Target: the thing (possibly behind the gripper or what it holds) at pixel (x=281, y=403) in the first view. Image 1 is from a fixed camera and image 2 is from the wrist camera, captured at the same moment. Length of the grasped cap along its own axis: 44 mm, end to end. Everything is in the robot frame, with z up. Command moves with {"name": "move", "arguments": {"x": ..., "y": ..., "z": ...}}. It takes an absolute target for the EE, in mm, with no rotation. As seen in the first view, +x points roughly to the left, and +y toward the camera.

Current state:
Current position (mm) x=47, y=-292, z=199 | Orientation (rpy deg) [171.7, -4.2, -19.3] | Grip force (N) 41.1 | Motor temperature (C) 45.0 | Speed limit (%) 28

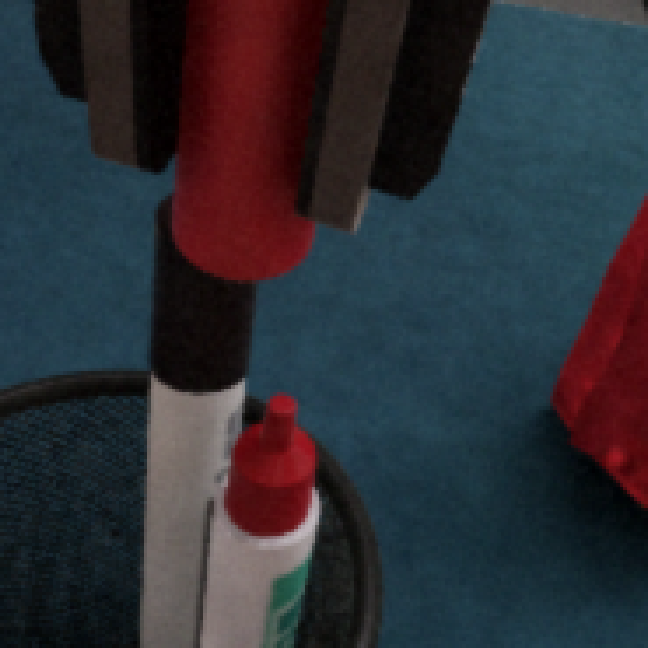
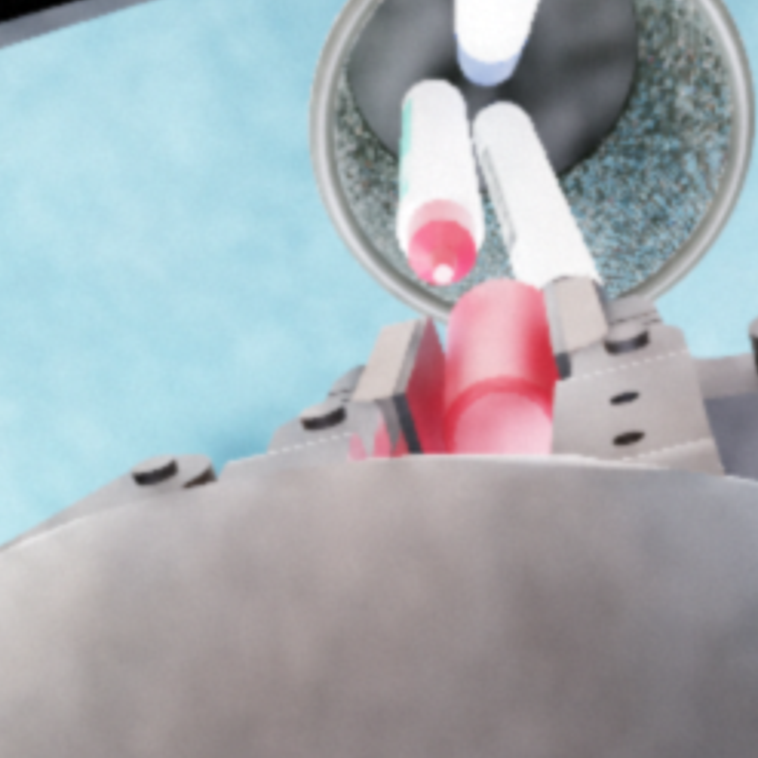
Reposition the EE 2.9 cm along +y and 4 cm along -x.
{"name": "move", "arguments": {"x": 7, "y": -263, "z": 199}}
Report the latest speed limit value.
28%
